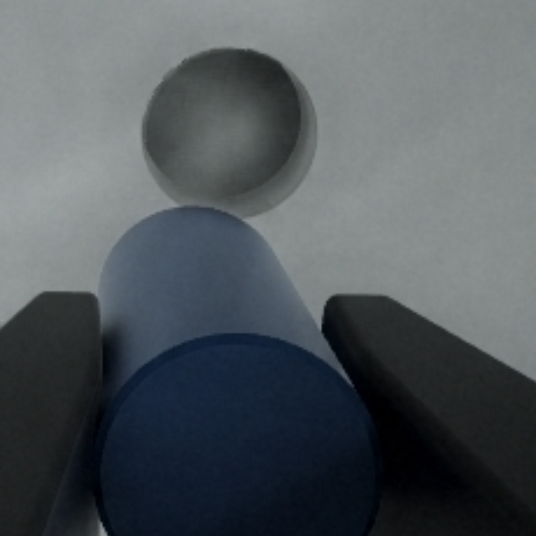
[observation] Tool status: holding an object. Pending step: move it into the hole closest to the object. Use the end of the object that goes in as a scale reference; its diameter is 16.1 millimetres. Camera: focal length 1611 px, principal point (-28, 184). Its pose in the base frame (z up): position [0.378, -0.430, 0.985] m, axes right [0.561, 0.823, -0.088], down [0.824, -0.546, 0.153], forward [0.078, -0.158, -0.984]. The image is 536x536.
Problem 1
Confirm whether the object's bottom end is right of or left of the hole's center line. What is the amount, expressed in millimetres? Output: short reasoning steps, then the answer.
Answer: Leading end at (191, 297), hole at (229, 134)
Gap along the axis ≈ 21.6 mm
Pushed straight in, it lands at (181, 249)
Its miss has a component of 45.2 px left
Scale that way ≈ 10.29 px/mm
Offset = 45.2 / 10.29 = 4.4 mm
=> 4.4 mm left

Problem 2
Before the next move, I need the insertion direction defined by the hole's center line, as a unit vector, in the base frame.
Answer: [0.00, 0.00, -1.00]

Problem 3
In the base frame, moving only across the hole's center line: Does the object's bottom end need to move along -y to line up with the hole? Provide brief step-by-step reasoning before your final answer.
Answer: Move right ≈ 4.4 mm, along [0.56, 0.83, 0.00]
Move down in the image ≈ -11.5 mm, along [0.83, -0.56, 0.00]
y: 4.4 × 0.83 + -11.5 × -0.56 = 10.1 mm
=> no

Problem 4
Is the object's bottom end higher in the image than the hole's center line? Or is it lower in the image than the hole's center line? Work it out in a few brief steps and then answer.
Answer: Leading end at (191, 297), hole at (229, 134)
Gap along the axis ≈ 21.6 mm
Pushed straight in, it lands at (181, 249)
Its miss has a component of 115.6 px down in the image
Scale that way ≈ 10.07 px/mm
Offset = 115.6 / 10.07 = 11.5 mm
=> lower

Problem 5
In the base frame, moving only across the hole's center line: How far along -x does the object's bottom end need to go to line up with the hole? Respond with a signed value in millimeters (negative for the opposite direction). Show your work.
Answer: Move right ≈ 4.4 mm, along [0.56, 0.83, 0.00]
Move down in the image ≈ -11.5 mm, along [0.83, -0.56, 0.00]
x: 4.4 × 0.56 + -11.5 × 0.83 = -7.1 mm
=> +7.1

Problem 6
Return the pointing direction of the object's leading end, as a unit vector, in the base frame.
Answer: [0.02, -0.02, -1.00]

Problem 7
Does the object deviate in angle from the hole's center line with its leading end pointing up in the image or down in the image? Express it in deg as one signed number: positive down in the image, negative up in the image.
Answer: +2

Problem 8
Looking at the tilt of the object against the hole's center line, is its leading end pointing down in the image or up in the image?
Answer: down

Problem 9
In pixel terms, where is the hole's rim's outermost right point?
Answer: (317, 135)

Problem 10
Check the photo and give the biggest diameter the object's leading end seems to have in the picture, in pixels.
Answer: 189

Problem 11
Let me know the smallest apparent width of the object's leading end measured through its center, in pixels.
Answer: 183

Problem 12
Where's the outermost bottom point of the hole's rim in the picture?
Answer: (227, 219)

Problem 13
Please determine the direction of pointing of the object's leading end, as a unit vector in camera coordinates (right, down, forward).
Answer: [0.09, -0.13, 0.99]

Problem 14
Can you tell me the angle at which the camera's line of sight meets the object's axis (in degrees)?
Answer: 12

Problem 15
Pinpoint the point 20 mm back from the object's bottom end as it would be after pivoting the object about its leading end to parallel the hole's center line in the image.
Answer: (204, 358)
